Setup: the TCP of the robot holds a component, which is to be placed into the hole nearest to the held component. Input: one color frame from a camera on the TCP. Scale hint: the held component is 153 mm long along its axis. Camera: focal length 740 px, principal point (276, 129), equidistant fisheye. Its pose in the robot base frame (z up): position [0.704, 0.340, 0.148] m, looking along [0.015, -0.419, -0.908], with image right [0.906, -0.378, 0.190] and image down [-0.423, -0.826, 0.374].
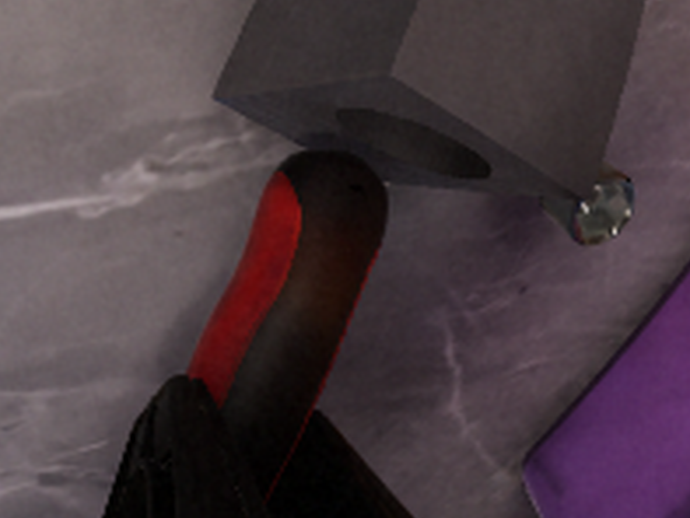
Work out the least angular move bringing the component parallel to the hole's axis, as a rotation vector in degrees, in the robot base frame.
[2, -2, 1]
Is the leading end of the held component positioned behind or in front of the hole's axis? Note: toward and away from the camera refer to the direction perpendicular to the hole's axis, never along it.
Behind
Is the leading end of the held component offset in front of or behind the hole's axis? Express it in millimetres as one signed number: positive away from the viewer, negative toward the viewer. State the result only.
7
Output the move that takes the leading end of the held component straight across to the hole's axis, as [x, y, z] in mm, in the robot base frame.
[6.1, -0.7, 9.6]
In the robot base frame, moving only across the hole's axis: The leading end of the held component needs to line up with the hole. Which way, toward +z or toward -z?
+z
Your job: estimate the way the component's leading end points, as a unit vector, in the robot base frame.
[0.73, 0.49, -0.48]
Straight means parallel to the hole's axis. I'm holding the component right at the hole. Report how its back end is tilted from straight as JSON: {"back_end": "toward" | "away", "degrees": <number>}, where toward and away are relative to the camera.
{"back_end": "toward", "degrees": 3}
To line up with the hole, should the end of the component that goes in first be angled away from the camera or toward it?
toward
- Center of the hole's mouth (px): (412, 145)
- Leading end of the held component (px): (346, 157)
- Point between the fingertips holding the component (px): (231, 428)
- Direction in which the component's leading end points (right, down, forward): [0.38, -0.89, 0.25]
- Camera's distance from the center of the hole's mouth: 11.0 cm
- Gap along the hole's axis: 4 mm
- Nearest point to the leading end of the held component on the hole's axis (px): (403, 170)
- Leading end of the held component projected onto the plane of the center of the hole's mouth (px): (355, 134)
